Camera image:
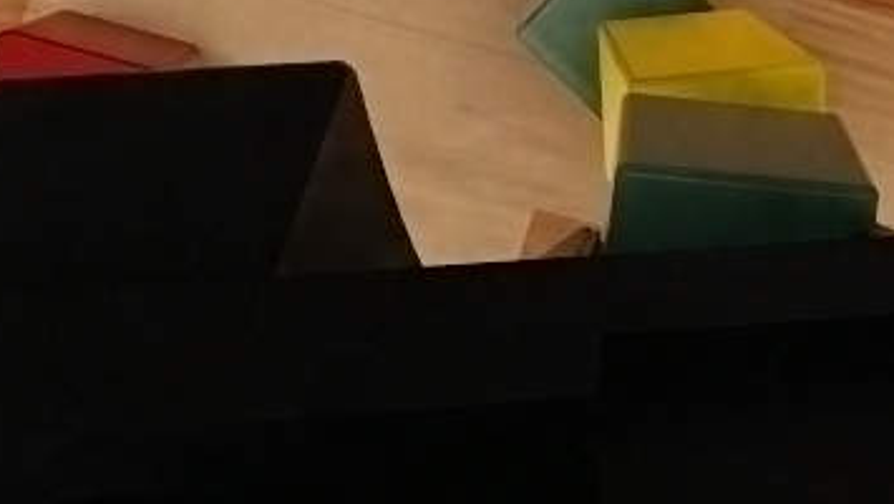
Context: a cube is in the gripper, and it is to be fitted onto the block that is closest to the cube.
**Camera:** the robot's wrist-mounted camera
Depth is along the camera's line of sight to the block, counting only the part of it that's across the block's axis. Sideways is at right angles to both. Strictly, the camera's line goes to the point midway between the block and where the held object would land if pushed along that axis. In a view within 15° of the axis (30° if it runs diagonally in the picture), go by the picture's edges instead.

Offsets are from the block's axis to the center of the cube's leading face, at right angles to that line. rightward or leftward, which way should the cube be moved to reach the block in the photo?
rightward
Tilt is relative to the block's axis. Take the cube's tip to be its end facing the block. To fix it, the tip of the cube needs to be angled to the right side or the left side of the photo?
It needs to be angled to the left side.
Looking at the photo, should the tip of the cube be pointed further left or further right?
It should be pointed further left.
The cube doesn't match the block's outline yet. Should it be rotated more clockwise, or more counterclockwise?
It should be rotated more counterclockwise.
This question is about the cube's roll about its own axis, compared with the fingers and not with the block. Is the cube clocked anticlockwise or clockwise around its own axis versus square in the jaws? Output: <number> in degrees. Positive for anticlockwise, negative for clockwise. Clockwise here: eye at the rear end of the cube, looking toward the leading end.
-9.1
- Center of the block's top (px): [734, 172]
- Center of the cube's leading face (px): [719, 209]
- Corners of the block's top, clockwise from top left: [628, 80], [825, 61], [838, 262], [639, 289]
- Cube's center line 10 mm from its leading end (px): [723, 240]
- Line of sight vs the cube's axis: 20.8°
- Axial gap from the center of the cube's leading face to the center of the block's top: 11.8 mm
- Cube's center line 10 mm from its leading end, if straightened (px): [732, 233]
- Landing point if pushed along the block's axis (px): [705, 185]
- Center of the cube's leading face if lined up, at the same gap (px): [749, 195]
